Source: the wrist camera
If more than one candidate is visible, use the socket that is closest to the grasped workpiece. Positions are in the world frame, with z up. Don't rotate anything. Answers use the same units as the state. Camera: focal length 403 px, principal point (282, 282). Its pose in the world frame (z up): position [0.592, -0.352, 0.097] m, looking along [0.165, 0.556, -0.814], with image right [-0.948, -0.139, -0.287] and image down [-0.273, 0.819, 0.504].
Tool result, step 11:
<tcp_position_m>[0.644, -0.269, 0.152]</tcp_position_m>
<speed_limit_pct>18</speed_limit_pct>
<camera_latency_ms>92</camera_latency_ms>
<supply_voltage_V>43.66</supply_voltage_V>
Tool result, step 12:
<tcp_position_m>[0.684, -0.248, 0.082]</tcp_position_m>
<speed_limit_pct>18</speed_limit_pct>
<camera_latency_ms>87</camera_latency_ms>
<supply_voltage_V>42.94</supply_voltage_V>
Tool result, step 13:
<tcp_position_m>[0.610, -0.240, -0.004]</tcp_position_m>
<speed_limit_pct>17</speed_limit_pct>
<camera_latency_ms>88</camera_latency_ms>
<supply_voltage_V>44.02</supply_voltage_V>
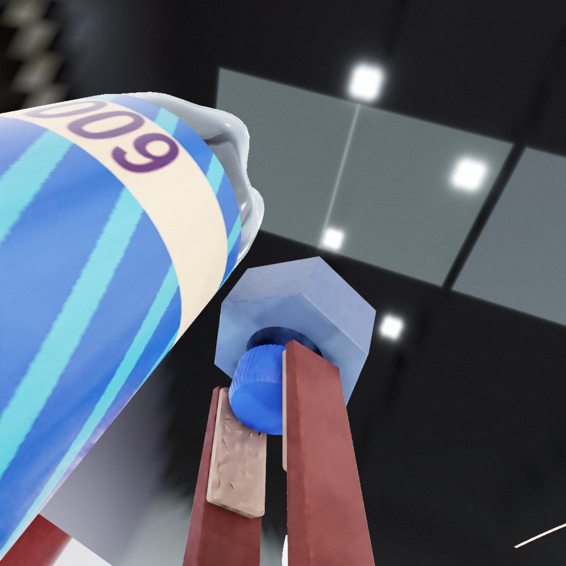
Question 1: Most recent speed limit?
17%

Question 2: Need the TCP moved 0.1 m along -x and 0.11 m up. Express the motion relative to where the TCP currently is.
[-0.100, 0.000, 0.110]

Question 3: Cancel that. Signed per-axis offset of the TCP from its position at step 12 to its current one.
[-0.074, 0.008, -0.086]

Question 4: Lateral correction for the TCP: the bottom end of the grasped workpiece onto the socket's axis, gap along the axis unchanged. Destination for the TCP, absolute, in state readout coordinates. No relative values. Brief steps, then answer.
Now at [0.610, -0.240, -0.004]
Move by [-0.001, -0.003, 0.000]
x: 0.610 - 0.001 = 0.609
y: -0.240 - 0.003 = -0.243
z: -0.004 + 0.000 = -0.004
So: [0.609, -0.243, -0.004]
